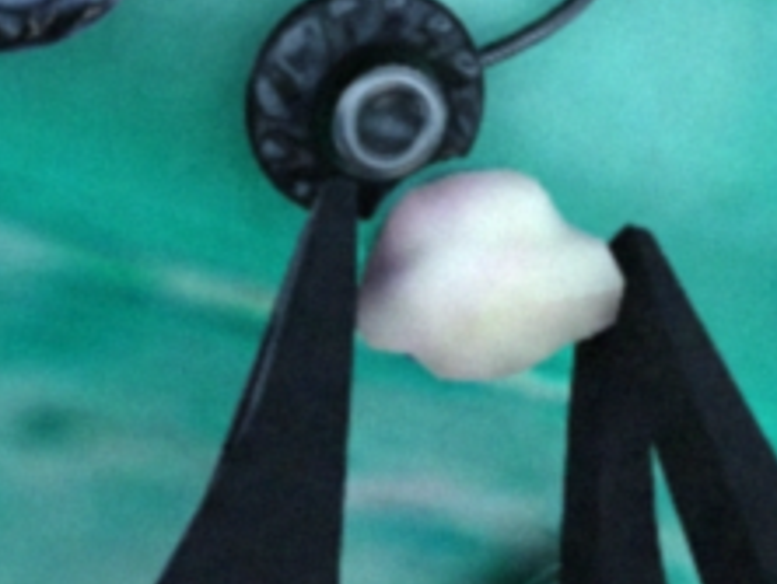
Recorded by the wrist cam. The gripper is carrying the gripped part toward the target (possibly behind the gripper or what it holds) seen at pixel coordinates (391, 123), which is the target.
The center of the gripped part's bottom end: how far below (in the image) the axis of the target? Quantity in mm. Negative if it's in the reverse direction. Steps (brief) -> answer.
Leading end at [463, 250], target at [391, 123]
Gap along the axis ≈ 33.6 mm
Pushed straight on, it lands at [385, 165]
Its miss has a component of 41.6 px toward the bottom of the picture
Scale that way ≈ 6.2 px/mm
Offset = 41.6 / 6.2 = 6.7 mm
Answer: +6.7

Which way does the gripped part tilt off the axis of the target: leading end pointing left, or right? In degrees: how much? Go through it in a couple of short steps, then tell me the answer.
Leading end at [463, 250]
10 mm back along its center line: [476, 289]
If it were straight, that would be at [493, 283]
The difference has a component of 16.2 px left
At about 8.01 px/mm, that's 16.2 / 8.01 = 2.0 mm
Its back end leans asin(2.0 / 10) = 12° that way, so its leading end points right
Answer: right, 12°
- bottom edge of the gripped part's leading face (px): [462, 338]
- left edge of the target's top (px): [332, 130]
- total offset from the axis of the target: 6.8 mm
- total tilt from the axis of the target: 12°
